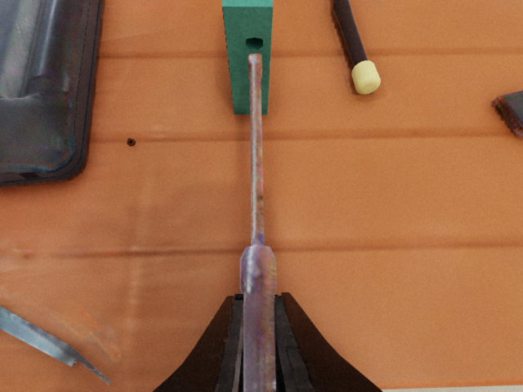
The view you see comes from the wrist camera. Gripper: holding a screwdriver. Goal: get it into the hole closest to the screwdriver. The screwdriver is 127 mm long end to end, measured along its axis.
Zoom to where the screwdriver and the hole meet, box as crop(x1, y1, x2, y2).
crop(180, 0, 300, 120)
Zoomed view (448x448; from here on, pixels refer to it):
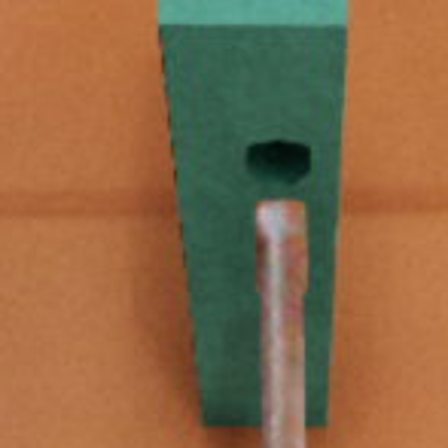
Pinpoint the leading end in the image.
x=280, y=206
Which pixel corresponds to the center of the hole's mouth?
x=278, y=164
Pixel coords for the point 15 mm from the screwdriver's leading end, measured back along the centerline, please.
x=282, y=334
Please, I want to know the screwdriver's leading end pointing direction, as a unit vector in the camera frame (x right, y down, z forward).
[-0.02, -0.97, 0.24]
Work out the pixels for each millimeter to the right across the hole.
9.3
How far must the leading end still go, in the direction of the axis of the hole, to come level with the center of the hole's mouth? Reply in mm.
8 mm
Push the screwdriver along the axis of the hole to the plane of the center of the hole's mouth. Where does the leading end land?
x=280, y=152
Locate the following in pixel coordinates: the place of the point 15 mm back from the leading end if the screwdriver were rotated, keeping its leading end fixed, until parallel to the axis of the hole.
x=280, y=319
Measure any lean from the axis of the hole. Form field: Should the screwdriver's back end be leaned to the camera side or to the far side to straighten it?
The back end should be leaned 8° to the camera side.
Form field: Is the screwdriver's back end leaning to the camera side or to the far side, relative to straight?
The back end leans 8° to the far side.
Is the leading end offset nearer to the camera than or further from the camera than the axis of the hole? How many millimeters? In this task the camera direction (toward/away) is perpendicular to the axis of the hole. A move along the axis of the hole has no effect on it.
2 mm nearer
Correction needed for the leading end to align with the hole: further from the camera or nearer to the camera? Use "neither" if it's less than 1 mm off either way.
further
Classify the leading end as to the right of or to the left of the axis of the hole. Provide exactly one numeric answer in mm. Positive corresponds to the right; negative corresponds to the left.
0
